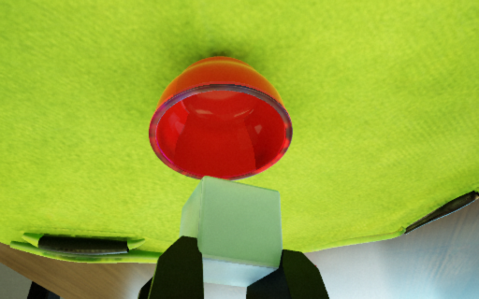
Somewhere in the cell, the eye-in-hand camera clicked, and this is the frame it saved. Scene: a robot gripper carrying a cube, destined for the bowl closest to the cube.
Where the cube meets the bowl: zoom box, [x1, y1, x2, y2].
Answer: [50, 19, 330, 299]
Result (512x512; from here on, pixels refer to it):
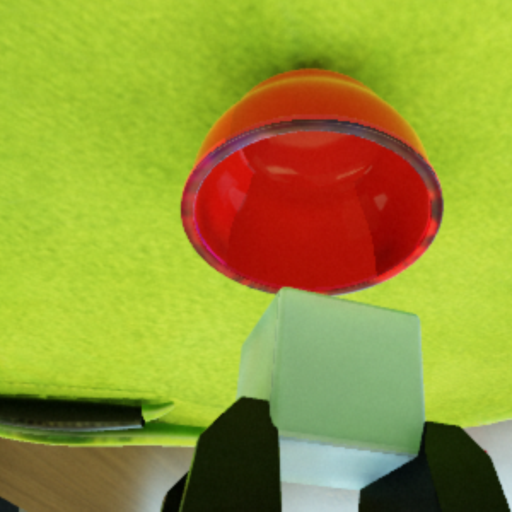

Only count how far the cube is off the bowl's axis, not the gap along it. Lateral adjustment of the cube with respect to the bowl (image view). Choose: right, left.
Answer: Left

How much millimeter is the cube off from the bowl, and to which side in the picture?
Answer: 1.8 mm to the right
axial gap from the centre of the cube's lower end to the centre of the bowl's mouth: 18.2 mm
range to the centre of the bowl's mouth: 12.5 cm
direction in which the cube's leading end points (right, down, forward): [0.01, -0.83, 0.55]
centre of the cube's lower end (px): (327, 327)
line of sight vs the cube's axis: 64°

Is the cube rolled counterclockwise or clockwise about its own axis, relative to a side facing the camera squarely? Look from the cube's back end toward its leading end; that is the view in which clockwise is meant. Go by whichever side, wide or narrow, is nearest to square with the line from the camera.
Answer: clockwise

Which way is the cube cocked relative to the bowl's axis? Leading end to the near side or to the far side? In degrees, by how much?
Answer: near side, 7°
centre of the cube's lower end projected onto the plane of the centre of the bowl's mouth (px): (324, 247)
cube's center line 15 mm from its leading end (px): (324, 412)
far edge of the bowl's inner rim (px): (316, 291)

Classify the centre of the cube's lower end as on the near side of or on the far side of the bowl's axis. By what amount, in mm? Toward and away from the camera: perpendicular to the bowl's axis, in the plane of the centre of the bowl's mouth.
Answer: far side, 7.1 mm

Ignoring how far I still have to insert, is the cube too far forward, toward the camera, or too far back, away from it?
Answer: It's too far back.

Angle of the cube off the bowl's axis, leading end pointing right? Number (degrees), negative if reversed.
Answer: 4

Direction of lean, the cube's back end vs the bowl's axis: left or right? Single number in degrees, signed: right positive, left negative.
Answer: -4
